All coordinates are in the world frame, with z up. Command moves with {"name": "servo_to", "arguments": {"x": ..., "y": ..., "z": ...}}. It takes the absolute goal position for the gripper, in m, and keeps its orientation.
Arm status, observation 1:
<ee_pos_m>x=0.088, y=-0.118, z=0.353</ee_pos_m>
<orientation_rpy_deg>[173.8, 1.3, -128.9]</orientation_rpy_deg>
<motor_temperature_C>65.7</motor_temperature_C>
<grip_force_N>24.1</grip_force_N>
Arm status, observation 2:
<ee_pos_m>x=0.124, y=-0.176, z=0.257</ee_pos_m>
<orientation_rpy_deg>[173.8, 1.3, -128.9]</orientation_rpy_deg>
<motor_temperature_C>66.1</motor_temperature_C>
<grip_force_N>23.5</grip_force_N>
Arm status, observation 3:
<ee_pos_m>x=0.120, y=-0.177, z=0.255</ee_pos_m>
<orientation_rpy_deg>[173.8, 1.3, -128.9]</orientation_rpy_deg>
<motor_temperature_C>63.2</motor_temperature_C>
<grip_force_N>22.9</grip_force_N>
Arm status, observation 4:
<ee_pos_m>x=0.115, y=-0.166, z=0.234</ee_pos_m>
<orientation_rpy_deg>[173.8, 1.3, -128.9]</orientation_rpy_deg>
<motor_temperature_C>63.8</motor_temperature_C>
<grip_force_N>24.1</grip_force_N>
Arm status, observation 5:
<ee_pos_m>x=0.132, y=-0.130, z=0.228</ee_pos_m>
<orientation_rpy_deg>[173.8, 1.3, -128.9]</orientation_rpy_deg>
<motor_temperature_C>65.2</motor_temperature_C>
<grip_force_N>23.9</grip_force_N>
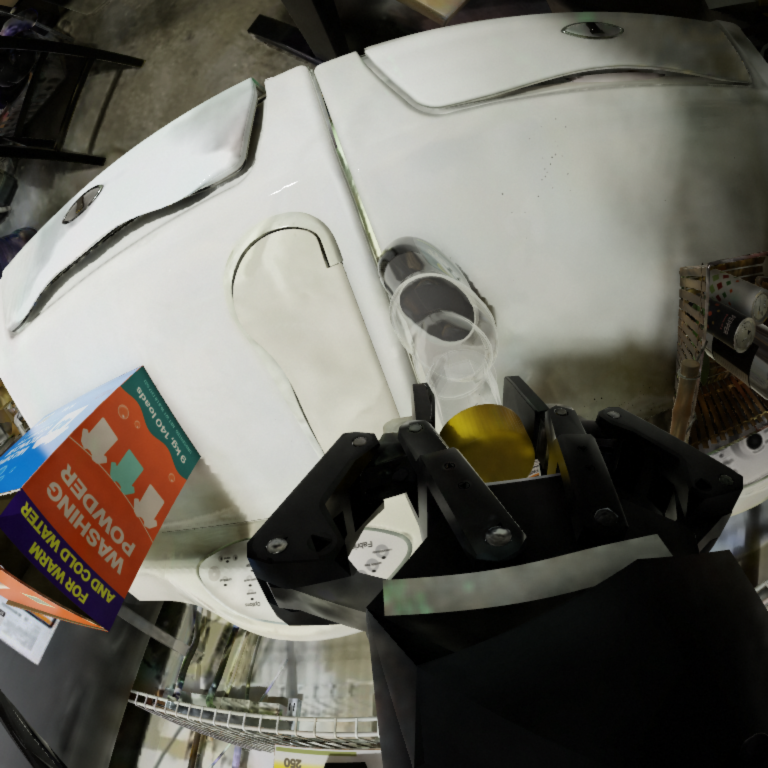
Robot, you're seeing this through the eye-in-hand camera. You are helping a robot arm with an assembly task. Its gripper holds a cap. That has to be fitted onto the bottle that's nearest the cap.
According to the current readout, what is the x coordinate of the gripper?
0.132 m

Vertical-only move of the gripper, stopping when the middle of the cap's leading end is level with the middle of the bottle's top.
{"name": "servo_to", "arguments": {"x": 0.132, "y": -0.130, "z": 0.211}}

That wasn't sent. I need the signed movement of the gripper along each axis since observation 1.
x=0.044, y=-0.012, z=-0.125
